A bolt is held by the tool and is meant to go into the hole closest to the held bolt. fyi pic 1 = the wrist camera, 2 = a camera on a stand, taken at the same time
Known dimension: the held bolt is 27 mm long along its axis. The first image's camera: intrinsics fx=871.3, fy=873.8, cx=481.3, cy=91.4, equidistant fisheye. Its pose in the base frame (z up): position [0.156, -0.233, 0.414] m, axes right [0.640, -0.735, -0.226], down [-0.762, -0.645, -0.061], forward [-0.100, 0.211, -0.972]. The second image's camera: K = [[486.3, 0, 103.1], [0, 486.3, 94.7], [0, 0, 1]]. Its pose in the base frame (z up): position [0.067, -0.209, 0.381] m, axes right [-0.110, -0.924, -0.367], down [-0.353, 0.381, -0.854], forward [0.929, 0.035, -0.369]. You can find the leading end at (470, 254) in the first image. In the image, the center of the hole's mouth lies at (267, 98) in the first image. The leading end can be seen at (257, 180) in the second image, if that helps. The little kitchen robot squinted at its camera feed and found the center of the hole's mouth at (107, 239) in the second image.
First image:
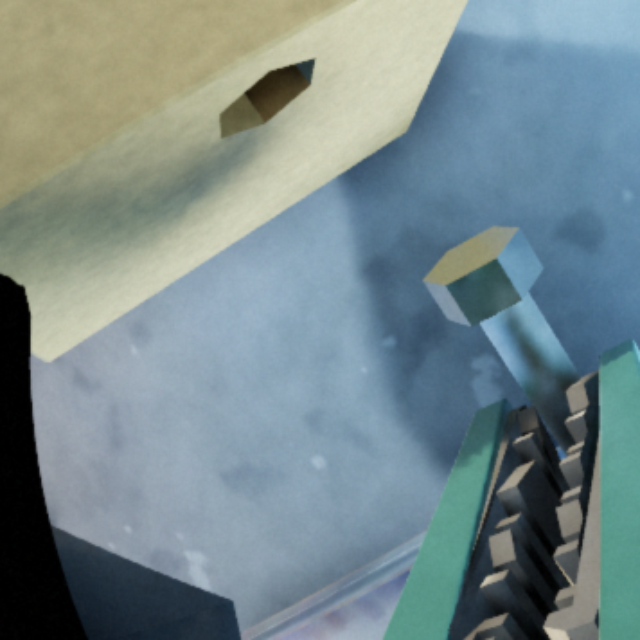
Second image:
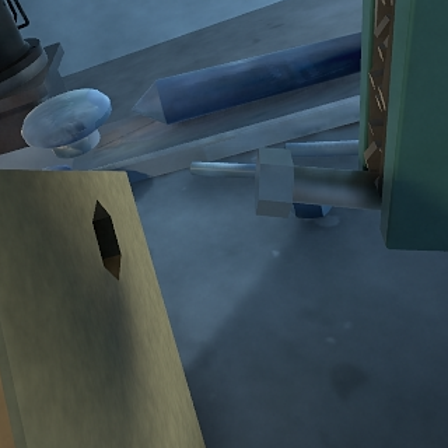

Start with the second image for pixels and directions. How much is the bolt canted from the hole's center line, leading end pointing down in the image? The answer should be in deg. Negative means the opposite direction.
-21

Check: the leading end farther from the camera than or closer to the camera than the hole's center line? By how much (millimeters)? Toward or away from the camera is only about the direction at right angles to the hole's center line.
farther, 6.7 mm

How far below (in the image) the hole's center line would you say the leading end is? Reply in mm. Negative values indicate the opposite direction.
-2.6

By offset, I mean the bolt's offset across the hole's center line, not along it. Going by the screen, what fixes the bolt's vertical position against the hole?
Bring it lower
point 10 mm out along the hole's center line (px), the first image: (321, 174)
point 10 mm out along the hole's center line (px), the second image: (166, 223)
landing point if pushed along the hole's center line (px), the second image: (113, 221)
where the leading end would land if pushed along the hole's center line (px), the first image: (321, 57)
